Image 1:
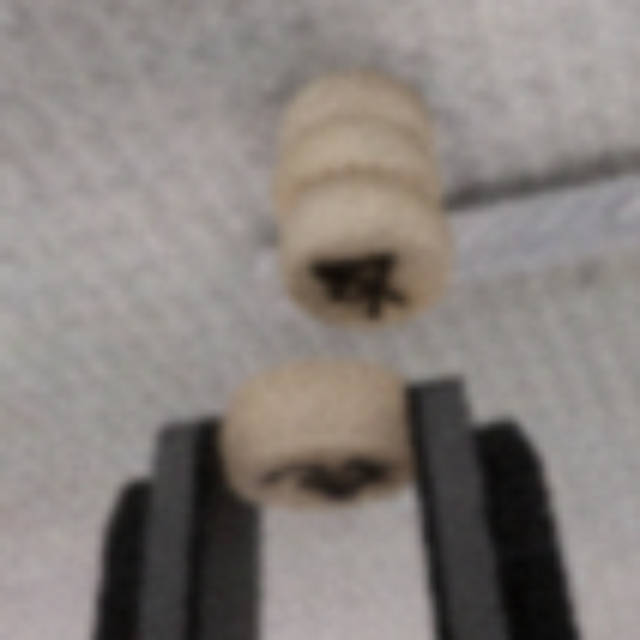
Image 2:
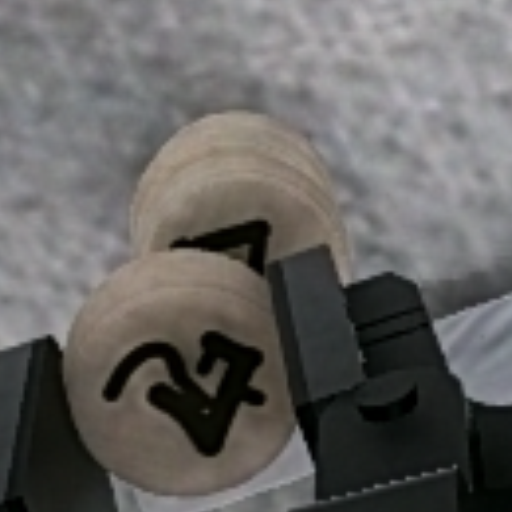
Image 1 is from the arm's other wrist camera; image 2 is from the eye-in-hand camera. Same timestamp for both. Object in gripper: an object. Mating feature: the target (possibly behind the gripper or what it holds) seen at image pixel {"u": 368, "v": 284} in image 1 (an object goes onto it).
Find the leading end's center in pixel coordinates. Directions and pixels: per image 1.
(321, 395)

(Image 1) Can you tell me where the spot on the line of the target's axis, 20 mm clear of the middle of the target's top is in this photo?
(376, 413)

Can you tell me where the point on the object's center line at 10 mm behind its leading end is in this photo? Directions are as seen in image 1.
(326, 473)

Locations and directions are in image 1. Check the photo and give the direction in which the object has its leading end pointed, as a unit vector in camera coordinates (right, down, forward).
[-0.07, -0.80, 0.59]

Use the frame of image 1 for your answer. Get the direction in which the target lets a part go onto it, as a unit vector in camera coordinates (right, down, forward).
[-0.04, -0.72, 0.69]

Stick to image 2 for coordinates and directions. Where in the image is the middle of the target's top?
(242, 277)

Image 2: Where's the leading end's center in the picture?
(183, 346)

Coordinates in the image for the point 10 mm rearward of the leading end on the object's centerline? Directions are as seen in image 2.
(186, 393)

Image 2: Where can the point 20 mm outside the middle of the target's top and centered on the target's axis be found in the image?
(246, 339)

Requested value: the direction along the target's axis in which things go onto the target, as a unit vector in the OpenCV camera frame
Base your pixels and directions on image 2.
[0.04, -0.14, 0.99]

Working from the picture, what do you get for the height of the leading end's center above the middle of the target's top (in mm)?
16.3 mm

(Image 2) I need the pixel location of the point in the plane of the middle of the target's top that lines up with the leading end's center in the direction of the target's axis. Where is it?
(185, 295)

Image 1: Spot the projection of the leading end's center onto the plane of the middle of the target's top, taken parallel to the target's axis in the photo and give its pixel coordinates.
(319, 293)

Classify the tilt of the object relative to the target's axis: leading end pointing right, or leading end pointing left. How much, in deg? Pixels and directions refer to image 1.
Left, 2 deg

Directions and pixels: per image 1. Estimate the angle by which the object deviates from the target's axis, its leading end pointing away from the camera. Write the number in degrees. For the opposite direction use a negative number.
-7

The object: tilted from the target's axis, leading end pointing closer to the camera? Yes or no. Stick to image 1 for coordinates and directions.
Yes

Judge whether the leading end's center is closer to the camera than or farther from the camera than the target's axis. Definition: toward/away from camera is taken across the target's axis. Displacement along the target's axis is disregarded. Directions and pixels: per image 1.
Farther

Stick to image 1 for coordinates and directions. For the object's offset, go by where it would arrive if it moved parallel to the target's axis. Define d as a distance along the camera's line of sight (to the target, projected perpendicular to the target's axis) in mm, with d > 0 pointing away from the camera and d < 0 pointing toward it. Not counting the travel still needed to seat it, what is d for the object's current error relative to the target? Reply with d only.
1.4

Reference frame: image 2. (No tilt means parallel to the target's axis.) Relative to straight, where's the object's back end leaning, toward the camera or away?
It's leaning away from the camera.
